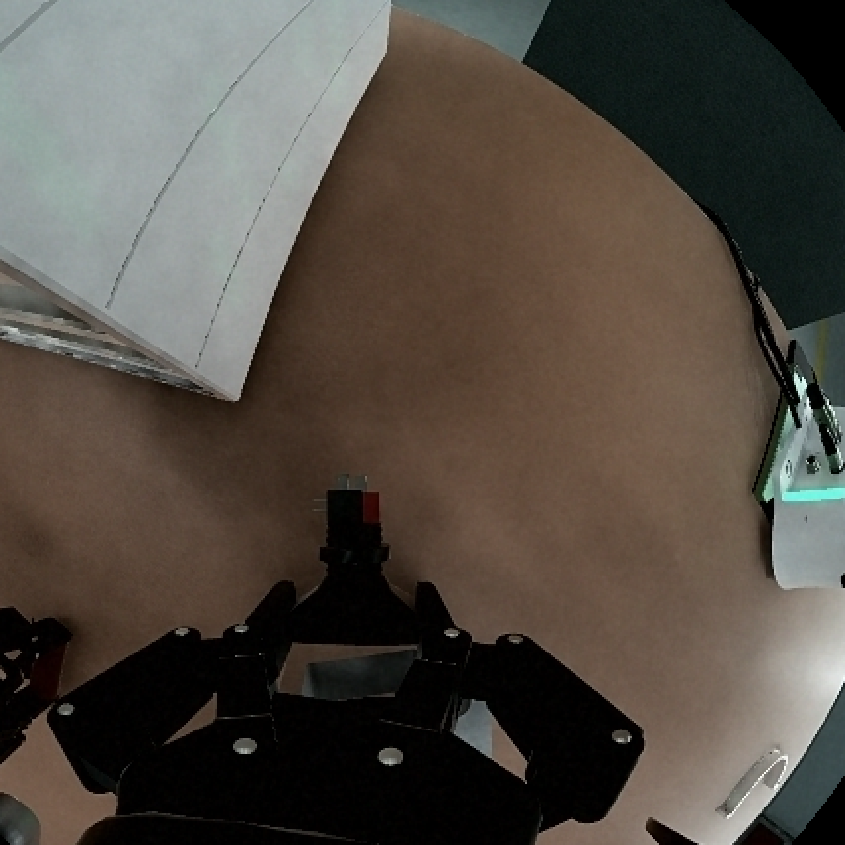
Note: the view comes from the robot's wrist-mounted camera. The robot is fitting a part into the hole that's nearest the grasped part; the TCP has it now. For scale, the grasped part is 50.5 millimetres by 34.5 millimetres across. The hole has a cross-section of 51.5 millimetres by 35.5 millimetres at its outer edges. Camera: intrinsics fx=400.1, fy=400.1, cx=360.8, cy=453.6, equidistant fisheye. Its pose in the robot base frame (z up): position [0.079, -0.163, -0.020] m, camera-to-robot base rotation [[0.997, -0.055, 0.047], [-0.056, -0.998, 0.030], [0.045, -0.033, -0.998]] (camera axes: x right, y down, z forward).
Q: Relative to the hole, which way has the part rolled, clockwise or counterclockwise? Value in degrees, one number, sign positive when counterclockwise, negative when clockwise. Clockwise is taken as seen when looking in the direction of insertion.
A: -5
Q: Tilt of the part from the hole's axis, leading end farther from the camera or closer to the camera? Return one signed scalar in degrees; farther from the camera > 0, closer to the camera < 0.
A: -4
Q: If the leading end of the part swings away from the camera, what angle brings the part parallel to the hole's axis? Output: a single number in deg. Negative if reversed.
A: 4
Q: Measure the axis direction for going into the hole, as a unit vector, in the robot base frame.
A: [0.09, -1.00, 0.00]
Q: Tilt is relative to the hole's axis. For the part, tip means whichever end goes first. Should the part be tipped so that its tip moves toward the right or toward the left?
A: Its tip should move toward the right.
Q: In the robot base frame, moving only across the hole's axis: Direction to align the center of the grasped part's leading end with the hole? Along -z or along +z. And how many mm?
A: 0.0 mm
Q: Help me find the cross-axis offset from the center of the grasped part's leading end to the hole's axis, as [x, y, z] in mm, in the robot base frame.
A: [0.0, 0.0, 0.0]
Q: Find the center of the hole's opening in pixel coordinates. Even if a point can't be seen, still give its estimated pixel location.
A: [362, 675]
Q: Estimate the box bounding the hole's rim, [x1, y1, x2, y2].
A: [299, 647, 430, 703]
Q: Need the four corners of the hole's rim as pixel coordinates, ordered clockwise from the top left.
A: [307, 663], [415, 647], [430, 685], [299, 703]
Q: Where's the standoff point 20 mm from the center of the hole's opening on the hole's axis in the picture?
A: [355, 634]
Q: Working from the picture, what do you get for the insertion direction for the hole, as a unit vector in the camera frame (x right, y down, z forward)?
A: [0.15, 0.99, -0.03]
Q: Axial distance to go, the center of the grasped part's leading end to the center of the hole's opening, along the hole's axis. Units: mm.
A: 21.9 mm
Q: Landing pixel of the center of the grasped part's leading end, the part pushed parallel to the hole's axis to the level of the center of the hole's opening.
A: [362, 675]
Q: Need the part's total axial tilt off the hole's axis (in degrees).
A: 9°
